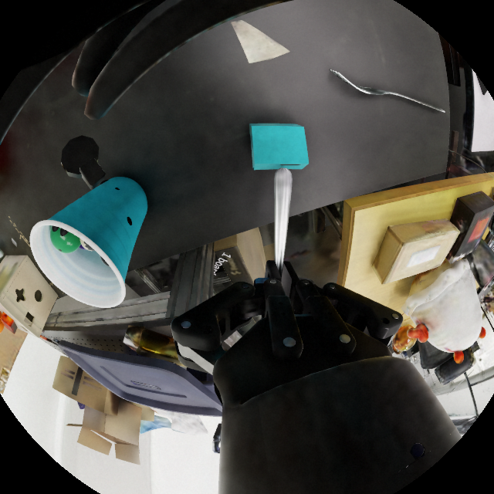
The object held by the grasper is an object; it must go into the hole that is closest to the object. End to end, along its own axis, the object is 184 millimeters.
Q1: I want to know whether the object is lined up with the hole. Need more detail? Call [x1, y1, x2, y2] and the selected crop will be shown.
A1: [220, 140, 320, 240]
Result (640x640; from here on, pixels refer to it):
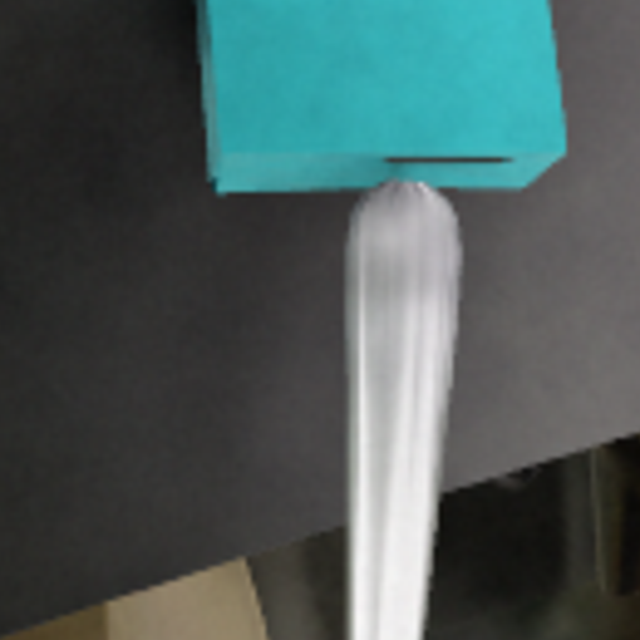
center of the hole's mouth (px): [449, 160]
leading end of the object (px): [405, 181]
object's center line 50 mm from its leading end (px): [394, 560]
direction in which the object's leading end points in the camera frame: [0.03, -0.99, -0.17]
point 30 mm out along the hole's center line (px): [468, 384]
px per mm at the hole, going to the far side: 2.0
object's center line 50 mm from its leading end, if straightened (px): [433, 561]
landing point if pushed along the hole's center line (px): [403, 163]
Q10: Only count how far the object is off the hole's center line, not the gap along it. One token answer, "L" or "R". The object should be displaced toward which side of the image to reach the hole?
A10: R
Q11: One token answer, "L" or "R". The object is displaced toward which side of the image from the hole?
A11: L
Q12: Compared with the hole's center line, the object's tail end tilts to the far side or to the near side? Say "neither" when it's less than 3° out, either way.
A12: neither
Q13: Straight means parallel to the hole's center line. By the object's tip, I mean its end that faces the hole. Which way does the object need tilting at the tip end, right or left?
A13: Left
